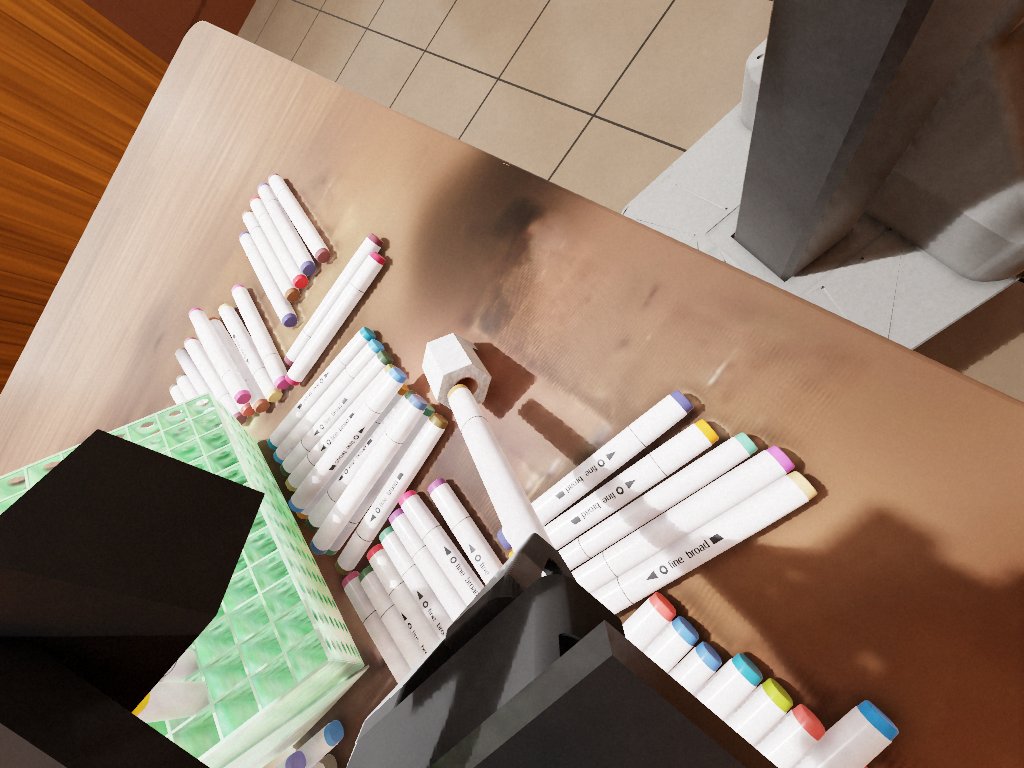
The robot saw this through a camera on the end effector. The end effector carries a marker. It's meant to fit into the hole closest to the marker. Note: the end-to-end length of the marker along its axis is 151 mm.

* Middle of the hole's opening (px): (464, 389)
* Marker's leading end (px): (457, 392)
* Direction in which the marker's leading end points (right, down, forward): [-0.37, -0.54, 0.75]
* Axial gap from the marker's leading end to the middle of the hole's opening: 5.0 mm
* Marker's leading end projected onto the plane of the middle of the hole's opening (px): (455, 388)
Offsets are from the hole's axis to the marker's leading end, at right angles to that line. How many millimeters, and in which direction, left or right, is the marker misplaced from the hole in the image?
5.2 mm, left
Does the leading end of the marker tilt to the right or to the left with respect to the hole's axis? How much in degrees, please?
Right, 0.8 degrees
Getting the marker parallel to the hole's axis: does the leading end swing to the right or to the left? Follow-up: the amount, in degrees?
Left, 0.8 degrees
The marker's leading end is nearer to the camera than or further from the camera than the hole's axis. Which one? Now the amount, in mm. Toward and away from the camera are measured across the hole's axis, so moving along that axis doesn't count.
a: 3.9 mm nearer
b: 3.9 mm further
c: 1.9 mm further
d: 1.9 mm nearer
a
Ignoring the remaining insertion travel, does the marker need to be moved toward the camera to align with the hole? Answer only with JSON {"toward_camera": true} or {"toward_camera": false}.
{"toward_camera": false}
